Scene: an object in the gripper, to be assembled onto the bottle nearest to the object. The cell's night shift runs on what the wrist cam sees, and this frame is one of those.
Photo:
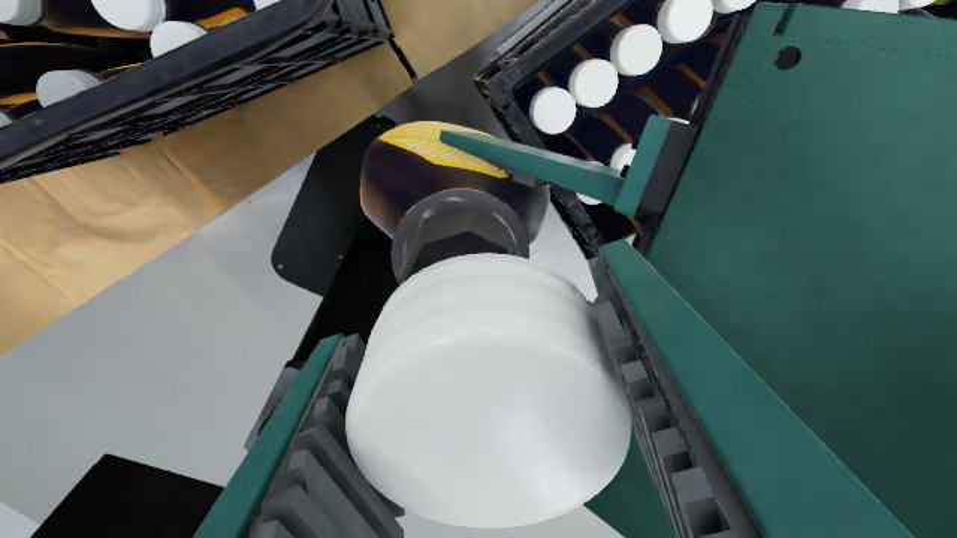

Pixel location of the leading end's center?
(487, 352)
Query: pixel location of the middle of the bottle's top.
(462, 286)
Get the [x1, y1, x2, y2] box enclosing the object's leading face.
[375, 251, 600, 430]
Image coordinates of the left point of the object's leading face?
(377, 359)
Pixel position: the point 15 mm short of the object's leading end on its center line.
(487, 424)
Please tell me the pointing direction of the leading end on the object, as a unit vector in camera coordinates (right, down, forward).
[0.02, -0.48, 0.88]
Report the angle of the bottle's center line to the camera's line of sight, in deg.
28 degrees
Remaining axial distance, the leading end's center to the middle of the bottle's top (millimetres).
34.8 mm
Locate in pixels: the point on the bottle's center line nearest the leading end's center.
(472, 381)
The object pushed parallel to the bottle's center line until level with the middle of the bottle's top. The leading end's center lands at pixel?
(472, 264)
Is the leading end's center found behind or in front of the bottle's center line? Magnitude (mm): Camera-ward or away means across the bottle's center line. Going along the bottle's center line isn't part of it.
in front, 5.7 mm
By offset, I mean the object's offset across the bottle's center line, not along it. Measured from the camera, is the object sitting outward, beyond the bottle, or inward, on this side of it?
Inward
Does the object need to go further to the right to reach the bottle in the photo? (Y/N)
N
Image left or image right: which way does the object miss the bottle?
Image right
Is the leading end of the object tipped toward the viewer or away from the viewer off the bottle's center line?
toward
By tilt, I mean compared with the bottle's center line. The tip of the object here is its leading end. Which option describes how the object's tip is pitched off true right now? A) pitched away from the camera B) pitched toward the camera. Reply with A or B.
B
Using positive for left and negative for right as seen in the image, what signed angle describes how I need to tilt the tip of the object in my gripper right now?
6°
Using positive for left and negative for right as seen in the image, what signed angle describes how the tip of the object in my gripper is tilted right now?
-6°
